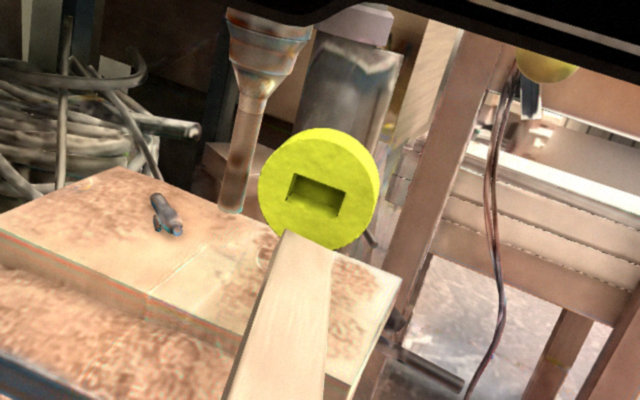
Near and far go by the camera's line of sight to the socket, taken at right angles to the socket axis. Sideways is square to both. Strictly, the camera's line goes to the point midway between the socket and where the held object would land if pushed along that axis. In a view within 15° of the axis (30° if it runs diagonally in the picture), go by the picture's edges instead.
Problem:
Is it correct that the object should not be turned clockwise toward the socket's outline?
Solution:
Yes
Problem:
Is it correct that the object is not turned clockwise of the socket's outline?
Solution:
No
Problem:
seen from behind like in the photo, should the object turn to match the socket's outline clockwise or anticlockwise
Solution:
anticlockwise
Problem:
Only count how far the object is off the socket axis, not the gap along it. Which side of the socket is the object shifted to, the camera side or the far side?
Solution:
The far side, 15.8 mm.
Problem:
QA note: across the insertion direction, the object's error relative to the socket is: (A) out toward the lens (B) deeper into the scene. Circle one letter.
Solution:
B
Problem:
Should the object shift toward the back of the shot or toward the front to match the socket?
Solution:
Toward the front
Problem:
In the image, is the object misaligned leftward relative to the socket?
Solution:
No
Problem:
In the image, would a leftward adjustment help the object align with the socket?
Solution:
Yes
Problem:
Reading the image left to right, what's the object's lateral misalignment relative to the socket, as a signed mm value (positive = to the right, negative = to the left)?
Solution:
+9.3 mm
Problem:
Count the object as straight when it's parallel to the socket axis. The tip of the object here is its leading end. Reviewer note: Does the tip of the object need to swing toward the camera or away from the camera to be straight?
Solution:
The tip needs to swing 7° toward the camera.
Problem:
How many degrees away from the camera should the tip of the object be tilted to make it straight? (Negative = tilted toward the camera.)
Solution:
-7°
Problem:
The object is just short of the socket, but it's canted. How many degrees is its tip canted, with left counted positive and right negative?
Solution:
+5°
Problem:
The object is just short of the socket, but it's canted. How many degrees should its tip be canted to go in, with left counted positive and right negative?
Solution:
-5°
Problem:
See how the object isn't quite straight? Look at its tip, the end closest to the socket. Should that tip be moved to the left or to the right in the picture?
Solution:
Right
